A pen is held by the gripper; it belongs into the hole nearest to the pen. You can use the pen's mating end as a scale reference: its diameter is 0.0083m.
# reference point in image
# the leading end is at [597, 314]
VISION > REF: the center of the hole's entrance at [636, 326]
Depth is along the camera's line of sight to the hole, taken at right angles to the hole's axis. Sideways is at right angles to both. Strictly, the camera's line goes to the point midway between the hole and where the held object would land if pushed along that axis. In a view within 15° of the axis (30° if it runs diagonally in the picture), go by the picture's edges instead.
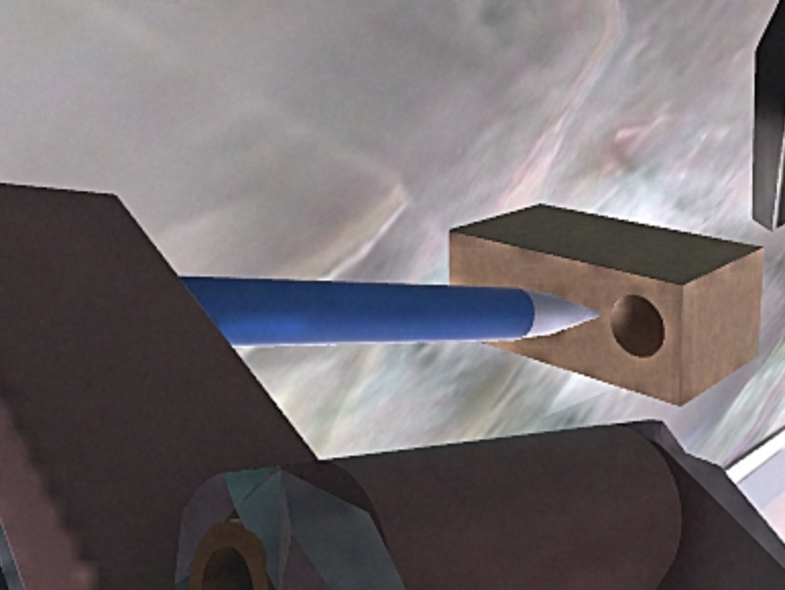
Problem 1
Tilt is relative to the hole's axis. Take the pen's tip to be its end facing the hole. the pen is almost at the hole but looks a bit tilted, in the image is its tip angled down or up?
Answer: its tip is angled down.
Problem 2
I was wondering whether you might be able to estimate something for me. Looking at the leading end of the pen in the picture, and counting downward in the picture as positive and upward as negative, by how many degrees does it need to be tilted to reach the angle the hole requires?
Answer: -14°
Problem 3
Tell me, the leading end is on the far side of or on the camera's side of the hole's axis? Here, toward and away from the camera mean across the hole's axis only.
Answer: Camera's side
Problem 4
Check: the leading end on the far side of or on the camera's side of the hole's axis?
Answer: Camera's side
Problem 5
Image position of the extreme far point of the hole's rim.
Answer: [614, 336]
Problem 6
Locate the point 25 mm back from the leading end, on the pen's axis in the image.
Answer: [502, 313]
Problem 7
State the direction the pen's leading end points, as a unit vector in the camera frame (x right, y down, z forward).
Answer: [0.65, 0.13, 0.75]
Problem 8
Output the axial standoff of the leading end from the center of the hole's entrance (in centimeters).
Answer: 2.06
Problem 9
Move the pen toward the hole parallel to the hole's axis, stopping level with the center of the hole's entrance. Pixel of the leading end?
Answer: [658, 286]
